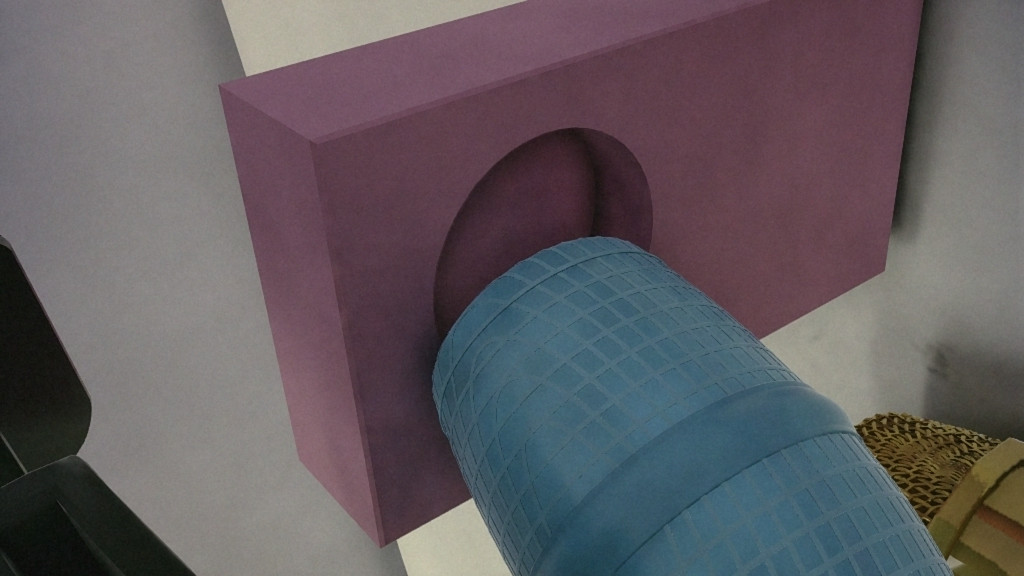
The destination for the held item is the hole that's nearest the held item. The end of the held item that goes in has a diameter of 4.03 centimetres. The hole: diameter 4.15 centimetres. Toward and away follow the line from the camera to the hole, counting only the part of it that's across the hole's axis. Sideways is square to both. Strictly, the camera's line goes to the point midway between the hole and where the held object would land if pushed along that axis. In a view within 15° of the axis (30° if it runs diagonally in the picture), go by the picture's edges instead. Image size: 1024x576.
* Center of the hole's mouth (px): (550, 263)
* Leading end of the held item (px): (535, 324)
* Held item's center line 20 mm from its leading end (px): (615, 427)
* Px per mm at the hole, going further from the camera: 4.7
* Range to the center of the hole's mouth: 15.4 cm
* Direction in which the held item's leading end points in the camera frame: [-0.51, -0.65, 0.56]
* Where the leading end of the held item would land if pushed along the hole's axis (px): (509, 306)

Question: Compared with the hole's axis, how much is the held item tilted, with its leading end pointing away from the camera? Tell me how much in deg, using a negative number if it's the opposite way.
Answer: -9

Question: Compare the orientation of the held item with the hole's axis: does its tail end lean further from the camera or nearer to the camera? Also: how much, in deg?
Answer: 9° further

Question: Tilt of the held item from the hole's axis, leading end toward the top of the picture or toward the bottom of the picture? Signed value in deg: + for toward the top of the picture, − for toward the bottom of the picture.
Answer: 16

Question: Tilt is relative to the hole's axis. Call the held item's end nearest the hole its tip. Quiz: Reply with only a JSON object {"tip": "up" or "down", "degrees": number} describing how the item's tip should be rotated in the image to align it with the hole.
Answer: {"tip": "down", "degrees": 16}

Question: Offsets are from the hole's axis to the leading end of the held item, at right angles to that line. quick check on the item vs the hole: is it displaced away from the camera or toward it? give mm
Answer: toward the camera, 3 mm

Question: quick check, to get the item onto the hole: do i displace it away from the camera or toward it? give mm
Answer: away from the camera, 3 mm
